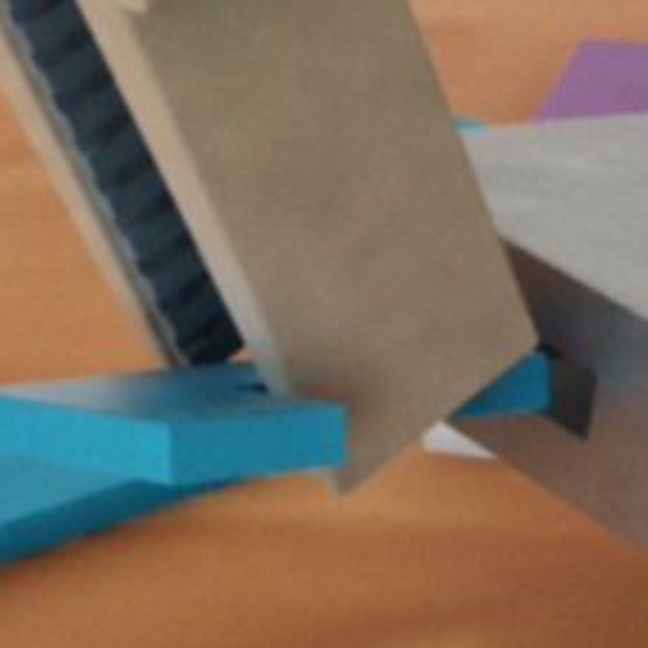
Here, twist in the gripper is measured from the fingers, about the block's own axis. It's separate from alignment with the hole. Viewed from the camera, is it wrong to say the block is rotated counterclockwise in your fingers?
No
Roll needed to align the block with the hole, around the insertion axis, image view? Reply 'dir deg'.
cw 17
